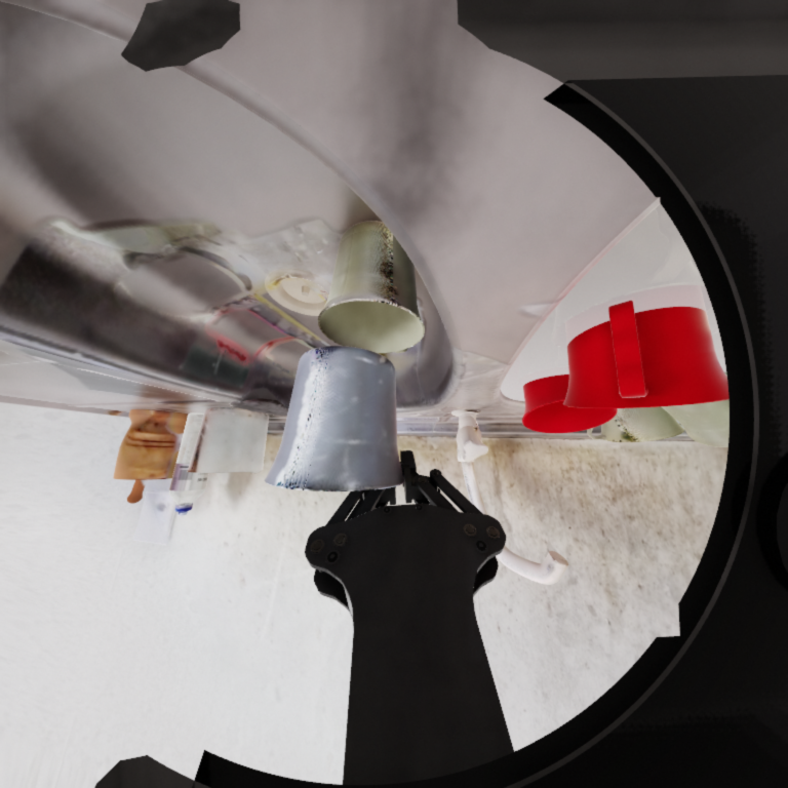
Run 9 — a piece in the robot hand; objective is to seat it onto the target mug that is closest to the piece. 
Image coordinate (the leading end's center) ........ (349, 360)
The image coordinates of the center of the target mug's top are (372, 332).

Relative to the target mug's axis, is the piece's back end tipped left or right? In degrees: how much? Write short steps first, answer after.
Leading end at (349, 360)
50 mm back along its center line: (344, 427)
If it were straight, that would be at (344, 427)
The difference has a component of 0.2 px right
At about 1.44 px/mm, that's 0.2 / 1.44 = 0.1 mm
Its back end leans asin(0.1 / 50) = 0° that way
=> 0°
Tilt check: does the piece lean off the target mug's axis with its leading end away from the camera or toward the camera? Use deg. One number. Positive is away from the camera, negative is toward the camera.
-2
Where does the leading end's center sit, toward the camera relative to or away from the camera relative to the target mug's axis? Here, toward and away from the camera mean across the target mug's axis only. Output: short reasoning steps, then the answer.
Leading end at (349, 360), target mug at (372, 332)
Gap along the axis ≈ 32.5 mm
Pushed straight on, it lands at (352, 322)
Its miss has a component of 7.8 px toward the camera
Scale that way ≈ 0.62 px/mm
Offset = 7.8 / 0.62 = 12.6 mm
=> Toward
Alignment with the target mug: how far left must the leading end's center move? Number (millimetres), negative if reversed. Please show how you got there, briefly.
Leading end at (349, 360), target mug at (372, 332)
Gap along the axis ≈ 32.5 mm
Pushed straight on, it lands at (352, 322)
Its miss has a component of 19.9 px left
Scale that way ≈ 1.24 px/mm
Offset = 19.9 / 1.24 = 16.0 mm
=> -16.0
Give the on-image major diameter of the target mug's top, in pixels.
107 px
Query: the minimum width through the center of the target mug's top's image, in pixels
53 px
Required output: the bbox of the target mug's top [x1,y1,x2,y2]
[317, 299, 424, 353]
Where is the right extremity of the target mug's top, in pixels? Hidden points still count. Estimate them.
(422, 337)
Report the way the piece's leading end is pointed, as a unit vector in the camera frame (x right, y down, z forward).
[0.03, -0.98, 0.21]
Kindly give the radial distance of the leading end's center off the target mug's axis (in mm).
20.4 mm
